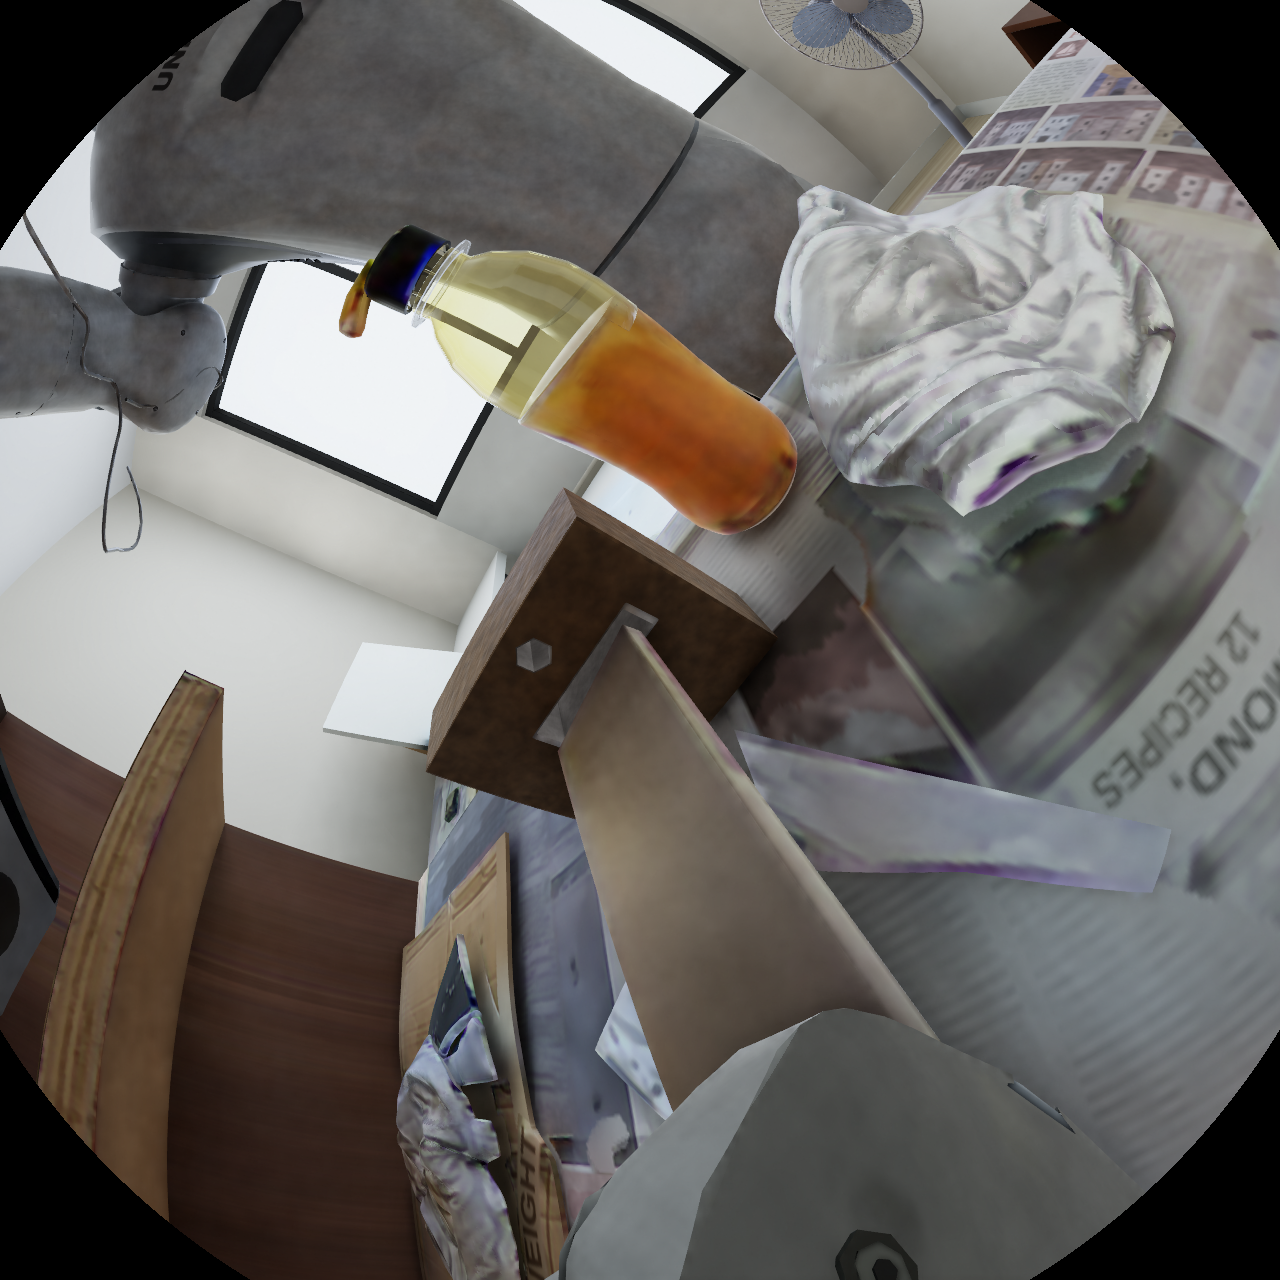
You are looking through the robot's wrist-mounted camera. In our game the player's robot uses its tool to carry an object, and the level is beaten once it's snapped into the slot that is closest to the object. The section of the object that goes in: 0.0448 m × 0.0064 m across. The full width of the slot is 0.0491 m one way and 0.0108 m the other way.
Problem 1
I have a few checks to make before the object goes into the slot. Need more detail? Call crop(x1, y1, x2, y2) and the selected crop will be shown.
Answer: crop(290, 560, 930, 1200)
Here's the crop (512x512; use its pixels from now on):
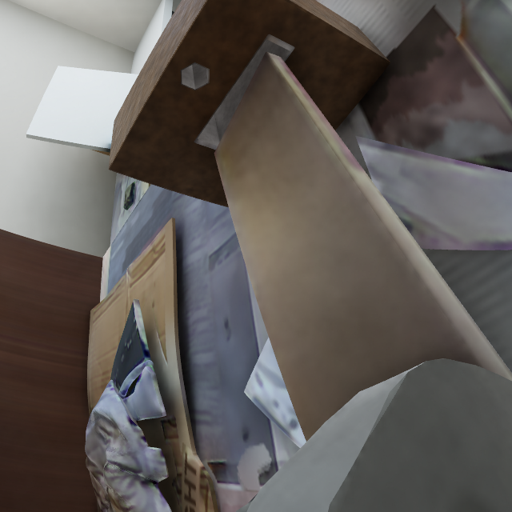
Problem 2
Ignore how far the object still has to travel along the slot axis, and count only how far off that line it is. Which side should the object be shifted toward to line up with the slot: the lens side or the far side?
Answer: the lens side
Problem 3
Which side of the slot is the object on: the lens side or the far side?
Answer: the far side
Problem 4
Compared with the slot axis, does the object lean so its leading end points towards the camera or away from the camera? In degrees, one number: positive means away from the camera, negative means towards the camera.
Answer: 6
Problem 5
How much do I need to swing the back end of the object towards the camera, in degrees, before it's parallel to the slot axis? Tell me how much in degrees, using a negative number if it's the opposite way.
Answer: -6
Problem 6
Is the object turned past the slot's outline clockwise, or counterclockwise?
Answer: counterclockwise
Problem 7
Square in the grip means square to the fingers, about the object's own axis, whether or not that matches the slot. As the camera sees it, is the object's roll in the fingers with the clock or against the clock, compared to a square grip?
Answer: with the clock
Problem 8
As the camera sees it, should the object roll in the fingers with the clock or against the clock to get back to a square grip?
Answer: against the clock
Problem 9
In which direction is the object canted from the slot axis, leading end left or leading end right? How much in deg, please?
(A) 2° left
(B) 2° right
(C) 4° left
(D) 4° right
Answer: C
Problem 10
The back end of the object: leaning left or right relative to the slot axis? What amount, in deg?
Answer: 4° right
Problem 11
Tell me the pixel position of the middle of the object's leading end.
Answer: (245, 105)
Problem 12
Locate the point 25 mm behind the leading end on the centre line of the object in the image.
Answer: (262, 143)
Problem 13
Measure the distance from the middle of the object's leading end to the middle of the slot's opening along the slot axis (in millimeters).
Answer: 2.9
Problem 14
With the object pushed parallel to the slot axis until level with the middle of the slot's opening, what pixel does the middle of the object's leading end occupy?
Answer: (244, 101)
